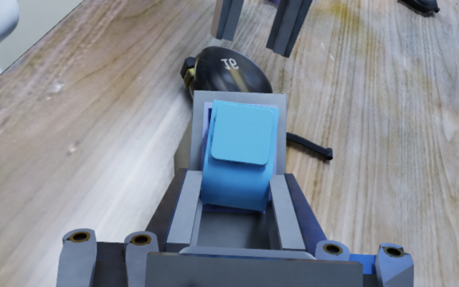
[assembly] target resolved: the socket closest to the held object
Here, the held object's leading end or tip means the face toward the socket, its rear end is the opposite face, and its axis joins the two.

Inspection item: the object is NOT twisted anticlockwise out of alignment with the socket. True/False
True
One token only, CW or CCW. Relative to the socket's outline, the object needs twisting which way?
CCW
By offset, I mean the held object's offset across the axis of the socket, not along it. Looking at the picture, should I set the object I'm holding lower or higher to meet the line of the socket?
higher
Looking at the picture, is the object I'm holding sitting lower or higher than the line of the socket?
lower
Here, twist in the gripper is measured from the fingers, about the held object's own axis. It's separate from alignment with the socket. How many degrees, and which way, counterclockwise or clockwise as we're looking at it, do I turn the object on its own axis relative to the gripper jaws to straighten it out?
5 degrees counterclockwise
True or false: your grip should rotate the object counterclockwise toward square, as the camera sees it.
True
